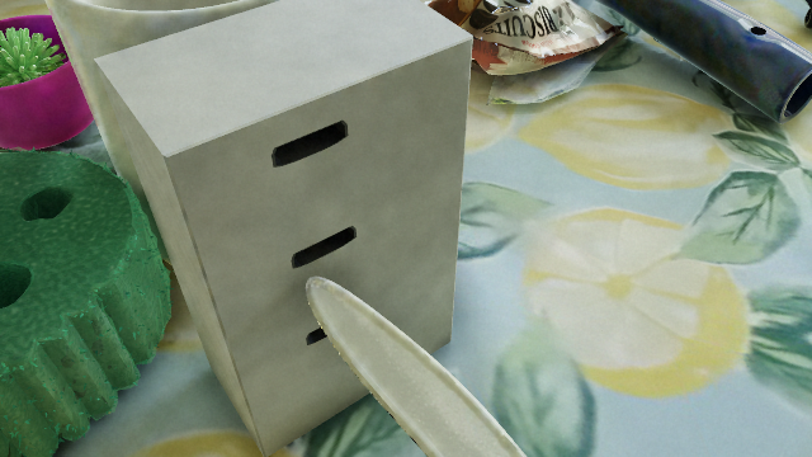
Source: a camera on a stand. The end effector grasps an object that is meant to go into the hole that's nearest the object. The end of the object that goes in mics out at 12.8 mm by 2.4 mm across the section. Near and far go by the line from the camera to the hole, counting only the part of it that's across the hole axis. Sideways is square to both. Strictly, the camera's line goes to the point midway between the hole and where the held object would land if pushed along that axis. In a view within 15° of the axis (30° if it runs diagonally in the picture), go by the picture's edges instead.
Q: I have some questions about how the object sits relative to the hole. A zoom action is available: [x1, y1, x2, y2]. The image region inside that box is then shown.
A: [210, 170, 460, 420]
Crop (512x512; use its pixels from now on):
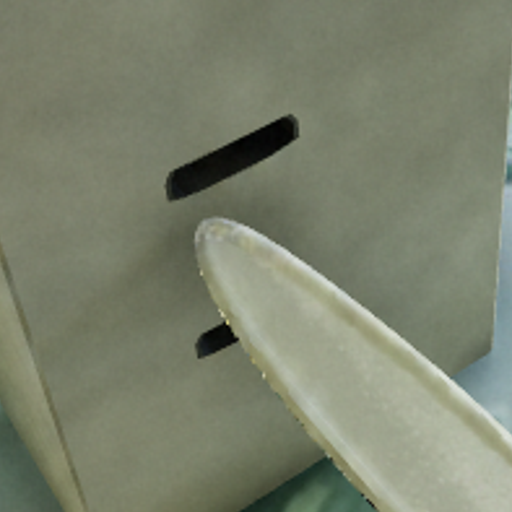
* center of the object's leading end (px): (202, 222)
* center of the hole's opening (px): (233, 158)
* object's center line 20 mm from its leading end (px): (326, 356)
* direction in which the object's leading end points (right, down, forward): [-0.67, -0.64, 0.37]
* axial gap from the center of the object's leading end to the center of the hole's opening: 2.6 mm
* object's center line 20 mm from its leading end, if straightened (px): (303, 350)
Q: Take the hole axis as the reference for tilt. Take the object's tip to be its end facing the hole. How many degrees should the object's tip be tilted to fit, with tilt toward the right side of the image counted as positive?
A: 4°
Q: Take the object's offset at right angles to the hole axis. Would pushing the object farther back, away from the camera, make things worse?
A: Yes
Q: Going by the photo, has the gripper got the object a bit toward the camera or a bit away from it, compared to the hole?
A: A bit away from the camera, 1.8 mm.
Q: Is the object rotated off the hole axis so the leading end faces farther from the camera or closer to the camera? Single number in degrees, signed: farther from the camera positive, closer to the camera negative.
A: -13
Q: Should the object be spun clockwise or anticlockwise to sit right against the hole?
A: clockwise
